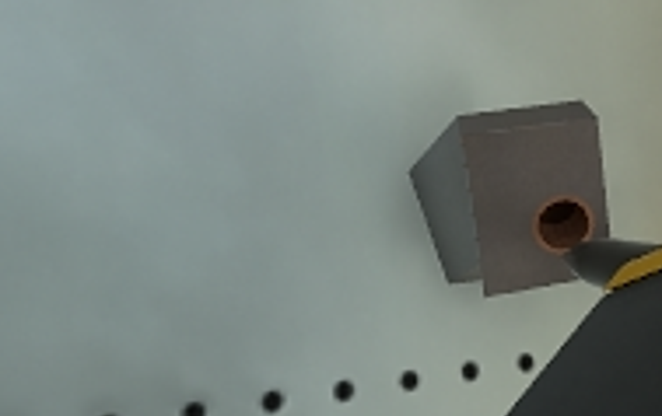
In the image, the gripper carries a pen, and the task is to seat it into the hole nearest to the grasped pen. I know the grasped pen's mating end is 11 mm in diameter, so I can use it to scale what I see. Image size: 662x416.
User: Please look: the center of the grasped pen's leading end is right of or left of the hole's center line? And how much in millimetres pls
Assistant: 2.2 mm left

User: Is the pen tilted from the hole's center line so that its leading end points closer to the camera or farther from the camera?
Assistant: Farther

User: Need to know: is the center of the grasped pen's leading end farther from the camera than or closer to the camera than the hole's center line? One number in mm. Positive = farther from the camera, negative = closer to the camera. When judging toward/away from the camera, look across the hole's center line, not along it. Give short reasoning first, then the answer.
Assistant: Leading end at (568, 257), hole at (563, 224)
Gap along the axis ≈ 18.8 mm
Pushed straight in, it lands at (557, 232)
Its miss has a component of 5.1 px farther from the camera
Scale that way ≈ 3.63 px/mm
Offset = 5.1 / 3.63 = 1.4 mm
So: +1.4
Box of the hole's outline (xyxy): [538, 200, 588, 248]
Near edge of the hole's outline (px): (554, 202)
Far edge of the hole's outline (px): (573, 246)
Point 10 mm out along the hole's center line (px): (569, 236)
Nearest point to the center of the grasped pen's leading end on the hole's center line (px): (574, 248)
